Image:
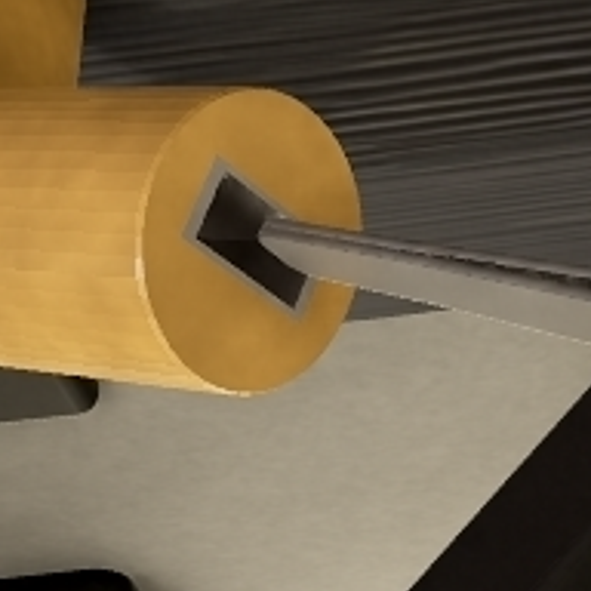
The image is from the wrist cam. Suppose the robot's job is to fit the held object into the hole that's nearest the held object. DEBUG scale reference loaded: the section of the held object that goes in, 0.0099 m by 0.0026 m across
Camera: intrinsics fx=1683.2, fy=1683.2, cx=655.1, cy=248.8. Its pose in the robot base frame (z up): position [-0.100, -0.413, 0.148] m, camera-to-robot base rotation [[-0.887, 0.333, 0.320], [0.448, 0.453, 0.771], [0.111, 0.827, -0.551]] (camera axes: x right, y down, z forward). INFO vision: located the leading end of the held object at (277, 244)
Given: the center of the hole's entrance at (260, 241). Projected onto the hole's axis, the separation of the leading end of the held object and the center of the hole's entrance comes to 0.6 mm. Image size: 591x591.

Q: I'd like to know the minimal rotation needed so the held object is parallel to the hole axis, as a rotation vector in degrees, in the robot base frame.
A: [0, -6, 0]
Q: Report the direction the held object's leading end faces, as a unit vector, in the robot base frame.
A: [0.86, 0.00, -0.52]
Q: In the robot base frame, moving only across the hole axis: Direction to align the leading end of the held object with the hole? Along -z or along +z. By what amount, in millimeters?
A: +z, 0.5 mm
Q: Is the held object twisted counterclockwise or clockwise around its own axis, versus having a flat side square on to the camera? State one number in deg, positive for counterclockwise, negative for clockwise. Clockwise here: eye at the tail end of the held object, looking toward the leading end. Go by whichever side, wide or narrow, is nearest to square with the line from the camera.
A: -22
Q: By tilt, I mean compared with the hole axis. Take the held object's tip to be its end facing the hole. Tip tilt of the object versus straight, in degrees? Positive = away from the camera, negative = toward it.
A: +3°
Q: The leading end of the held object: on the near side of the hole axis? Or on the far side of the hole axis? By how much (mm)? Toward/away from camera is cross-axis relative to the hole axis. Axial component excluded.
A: Far side, 1.6 mm
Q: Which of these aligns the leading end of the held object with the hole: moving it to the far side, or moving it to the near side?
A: Near side
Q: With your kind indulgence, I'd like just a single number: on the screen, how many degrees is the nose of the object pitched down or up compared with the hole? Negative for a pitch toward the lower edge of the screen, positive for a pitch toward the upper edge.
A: +6°
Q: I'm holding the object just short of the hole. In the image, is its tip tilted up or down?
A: Up
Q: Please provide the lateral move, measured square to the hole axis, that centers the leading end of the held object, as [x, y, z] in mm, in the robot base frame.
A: [0.2, -1.5, 0.5]
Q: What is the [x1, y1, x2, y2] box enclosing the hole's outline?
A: [195, 169, 319, 309]
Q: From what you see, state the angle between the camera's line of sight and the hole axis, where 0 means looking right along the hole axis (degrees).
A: 45°
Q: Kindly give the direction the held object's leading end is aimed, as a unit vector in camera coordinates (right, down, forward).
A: [-0.82, -0.14, 0.56]
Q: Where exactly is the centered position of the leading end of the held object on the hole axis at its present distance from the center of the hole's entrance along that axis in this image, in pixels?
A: (265, 241)
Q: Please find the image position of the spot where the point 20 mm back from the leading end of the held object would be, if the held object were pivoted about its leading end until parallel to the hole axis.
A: (449, 254)
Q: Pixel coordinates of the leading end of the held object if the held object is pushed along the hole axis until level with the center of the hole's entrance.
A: (272, 244)
